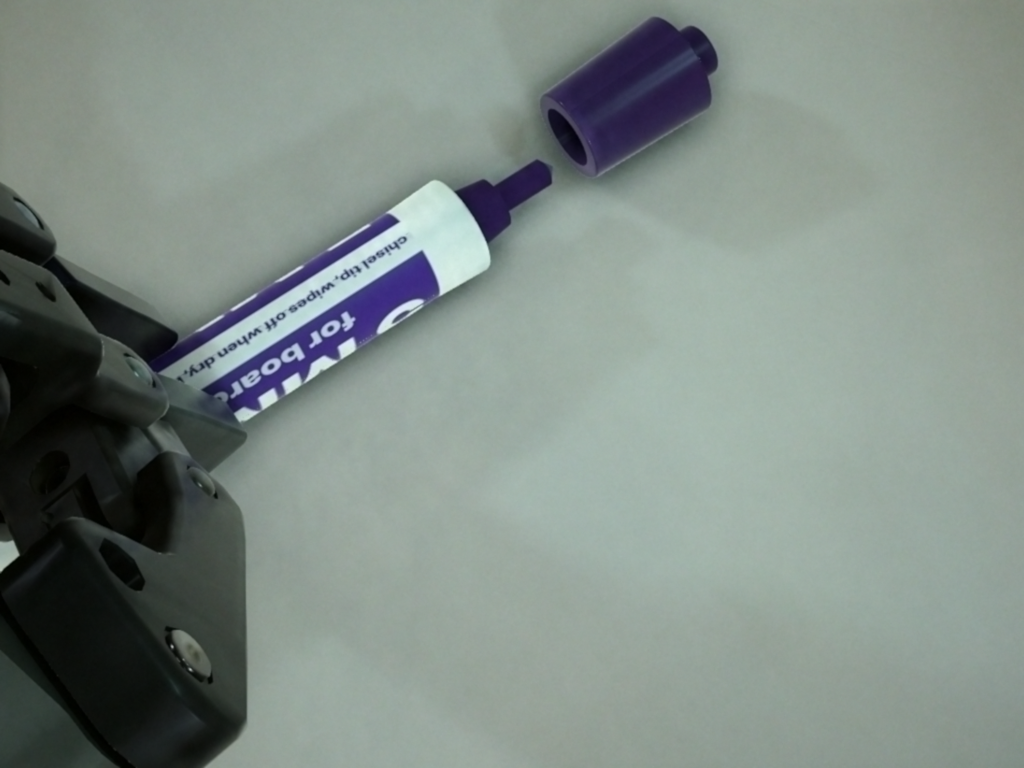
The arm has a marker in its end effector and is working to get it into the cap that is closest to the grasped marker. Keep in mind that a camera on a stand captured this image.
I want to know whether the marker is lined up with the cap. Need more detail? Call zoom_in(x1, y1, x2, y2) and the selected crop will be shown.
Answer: zoom_in(400, 40, 690, 330)
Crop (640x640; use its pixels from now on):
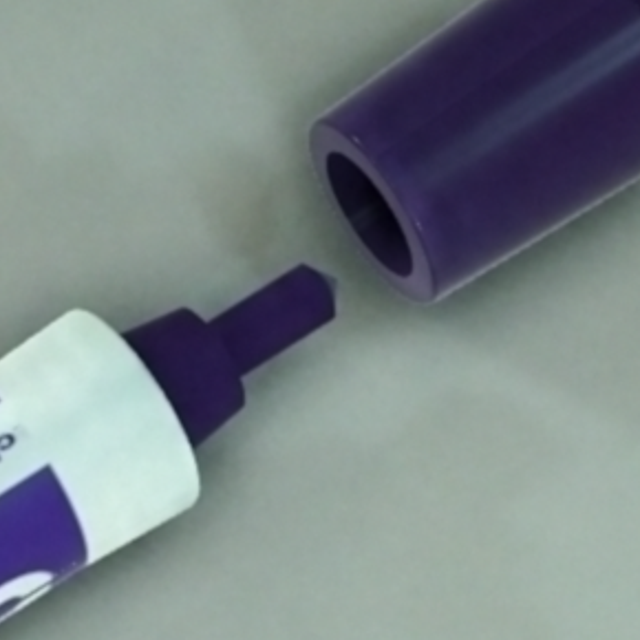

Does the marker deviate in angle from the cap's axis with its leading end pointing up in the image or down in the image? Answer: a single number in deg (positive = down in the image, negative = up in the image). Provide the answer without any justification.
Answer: 1

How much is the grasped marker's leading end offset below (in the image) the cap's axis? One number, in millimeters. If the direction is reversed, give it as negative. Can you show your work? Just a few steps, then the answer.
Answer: Leading end at (336, 278), cap at (369, 214)
Gap along the axis ≈ 4.9 mm
Pushed straight in, it lands at (388, 244)
Its miss has a component of 35.4 px down in the image
Scale that way ≈ 13.11 px/mm
Offset = 35.4 / 13.11 = 2.7 mm
Answer: 2.7

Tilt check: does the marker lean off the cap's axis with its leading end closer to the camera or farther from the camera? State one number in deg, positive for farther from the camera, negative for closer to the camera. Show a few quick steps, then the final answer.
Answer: Leading end at (336, 278)
20 mm back along its center line: (124, 412)
If it were straight, that would be at (123, 420)
The difference has a component of 3.9 px closer to the camera
At about 2.75 px/mm, that's 3.9 / 2.75 = 1.4 mm
Its tail end leans asin(1.4 / 20) = 4° that way, so its leading end points farther from the camera
Answer: 4

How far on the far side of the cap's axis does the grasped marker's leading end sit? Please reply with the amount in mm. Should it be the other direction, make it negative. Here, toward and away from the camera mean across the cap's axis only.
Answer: 0.1

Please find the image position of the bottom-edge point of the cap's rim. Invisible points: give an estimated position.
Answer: (409, 276)

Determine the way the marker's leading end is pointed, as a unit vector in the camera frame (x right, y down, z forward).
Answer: [0.80, -0.54, 0.25]

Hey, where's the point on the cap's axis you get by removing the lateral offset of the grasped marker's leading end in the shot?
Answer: (317, 248)
